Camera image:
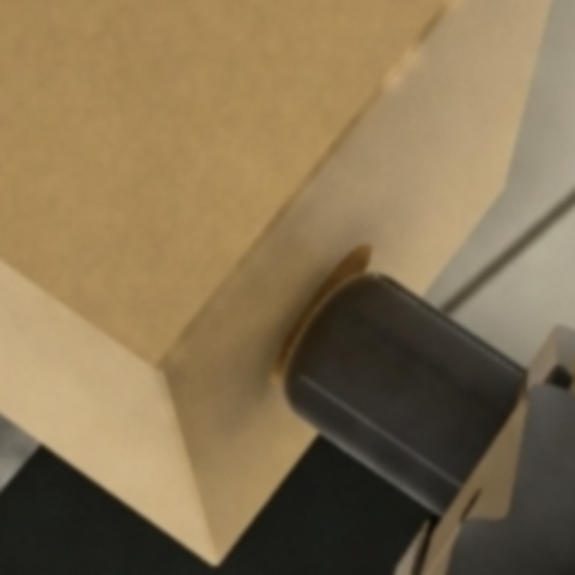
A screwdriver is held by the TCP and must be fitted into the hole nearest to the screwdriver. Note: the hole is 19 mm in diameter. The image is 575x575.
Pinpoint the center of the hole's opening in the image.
(321, 314)
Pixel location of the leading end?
(316, 328)
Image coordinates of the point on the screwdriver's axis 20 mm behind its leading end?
(469, 432)
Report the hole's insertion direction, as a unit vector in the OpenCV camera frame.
[-0.81, -0.57, 0.09]
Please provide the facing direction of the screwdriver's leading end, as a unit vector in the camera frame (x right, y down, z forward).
[-0.82, -0.57, 0.11]
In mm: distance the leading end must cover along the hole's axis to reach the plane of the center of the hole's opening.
1.3 mm
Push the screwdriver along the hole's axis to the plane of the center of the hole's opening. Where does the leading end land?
(306, 321)
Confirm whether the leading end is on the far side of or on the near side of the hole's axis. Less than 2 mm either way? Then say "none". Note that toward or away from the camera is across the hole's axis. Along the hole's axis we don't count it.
near side
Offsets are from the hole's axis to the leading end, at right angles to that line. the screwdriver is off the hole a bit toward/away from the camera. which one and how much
toward, 4.8 mm
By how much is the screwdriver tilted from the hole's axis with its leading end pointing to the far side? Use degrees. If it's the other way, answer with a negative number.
+1
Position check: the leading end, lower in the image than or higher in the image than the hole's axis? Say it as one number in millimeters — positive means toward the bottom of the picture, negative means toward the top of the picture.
+1.5
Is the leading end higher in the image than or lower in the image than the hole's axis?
lower
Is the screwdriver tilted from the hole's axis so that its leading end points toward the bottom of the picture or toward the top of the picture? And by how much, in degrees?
0 deg
